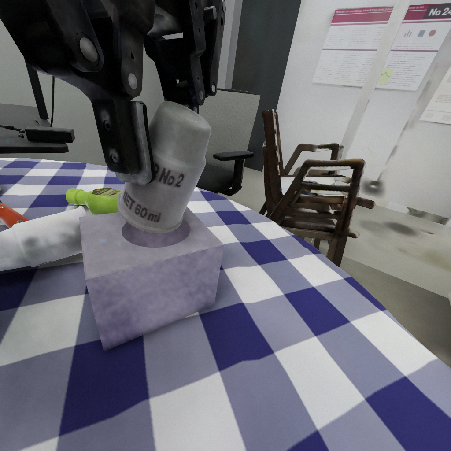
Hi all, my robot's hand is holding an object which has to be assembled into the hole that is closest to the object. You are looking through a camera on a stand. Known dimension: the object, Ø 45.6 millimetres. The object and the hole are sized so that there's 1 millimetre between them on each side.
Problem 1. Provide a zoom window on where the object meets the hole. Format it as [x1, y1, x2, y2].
[50, 40, 310, 300]
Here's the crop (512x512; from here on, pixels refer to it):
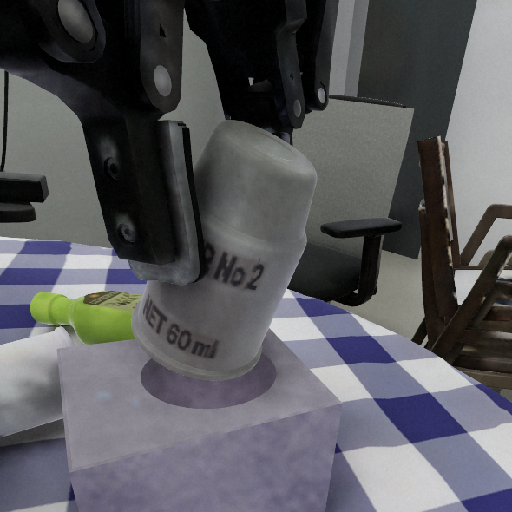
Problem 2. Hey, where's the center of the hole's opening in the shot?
(211, 370)
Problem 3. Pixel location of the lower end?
(200, 333)
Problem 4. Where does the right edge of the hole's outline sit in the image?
(275, 368)
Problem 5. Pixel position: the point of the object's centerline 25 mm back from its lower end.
(220, 279)
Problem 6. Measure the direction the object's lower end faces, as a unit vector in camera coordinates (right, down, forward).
[-0.47, 0.67, 0.57]
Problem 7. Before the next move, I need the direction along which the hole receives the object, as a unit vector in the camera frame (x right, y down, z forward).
[-0.14, 0.86, 0.49]
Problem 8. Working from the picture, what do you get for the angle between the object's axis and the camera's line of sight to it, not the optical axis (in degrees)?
50
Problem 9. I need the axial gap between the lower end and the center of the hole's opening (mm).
12.6
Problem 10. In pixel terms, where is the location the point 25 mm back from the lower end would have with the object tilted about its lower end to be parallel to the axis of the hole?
(197, 266)
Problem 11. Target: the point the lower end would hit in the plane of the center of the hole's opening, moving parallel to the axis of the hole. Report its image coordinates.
(201, 363)
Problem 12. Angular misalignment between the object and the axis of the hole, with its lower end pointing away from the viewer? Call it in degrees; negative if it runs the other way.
16
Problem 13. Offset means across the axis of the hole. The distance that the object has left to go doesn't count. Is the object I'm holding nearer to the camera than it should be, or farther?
It's farther than it should be.
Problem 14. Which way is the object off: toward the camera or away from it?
Away from the camera, 5.5 mm.
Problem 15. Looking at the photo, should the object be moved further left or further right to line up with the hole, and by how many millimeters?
Further right, 3.5 mm
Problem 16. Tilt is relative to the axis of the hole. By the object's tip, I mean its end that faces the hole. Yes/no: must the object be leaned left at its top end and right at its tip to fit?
yes
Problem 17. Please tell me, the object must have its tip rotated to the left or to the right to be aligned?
To the right.
